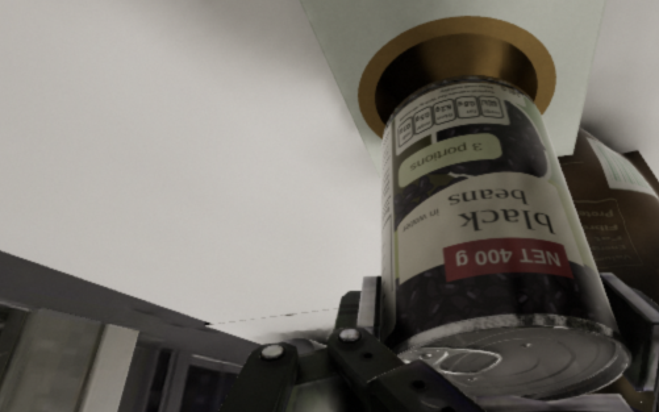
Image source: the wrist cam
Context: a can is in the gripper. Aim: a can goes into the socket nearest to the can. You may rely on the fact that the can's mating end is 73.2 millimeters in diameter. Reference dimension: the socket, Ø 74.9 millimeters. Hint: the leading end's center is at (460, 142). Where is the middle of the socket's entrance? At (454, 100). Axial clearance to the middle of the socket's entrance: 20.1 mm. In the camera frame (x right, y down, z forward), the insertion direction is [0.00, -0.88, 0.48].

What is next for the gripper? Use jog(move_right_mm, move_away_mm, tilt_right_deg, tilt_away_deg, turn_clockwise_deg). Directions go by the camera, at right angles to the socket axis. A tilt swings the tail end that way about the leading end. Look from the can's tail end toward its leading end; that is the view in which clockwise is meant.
jog(-1.1, -6.2, -3, 10, 0)
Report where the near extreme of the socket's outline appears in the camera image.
(448, 34)
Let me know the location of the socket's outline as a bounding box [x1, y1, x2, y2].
[374, 33, 537, 148]
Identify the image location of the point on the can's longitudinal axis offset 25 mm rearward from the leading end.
(467, 182)
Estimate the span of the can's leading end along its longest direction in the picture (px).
160
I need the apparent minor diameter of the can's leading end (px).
117
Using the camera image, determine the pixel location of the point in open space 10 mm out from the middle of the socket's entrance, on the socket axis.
(456, 116)
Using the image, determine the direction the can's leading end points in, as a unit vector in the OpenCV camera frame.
[-0.02, -0.78, 0.63]
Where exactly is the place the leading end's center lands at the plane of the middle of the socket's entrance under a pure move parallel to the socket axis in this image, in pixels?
(457, 109)
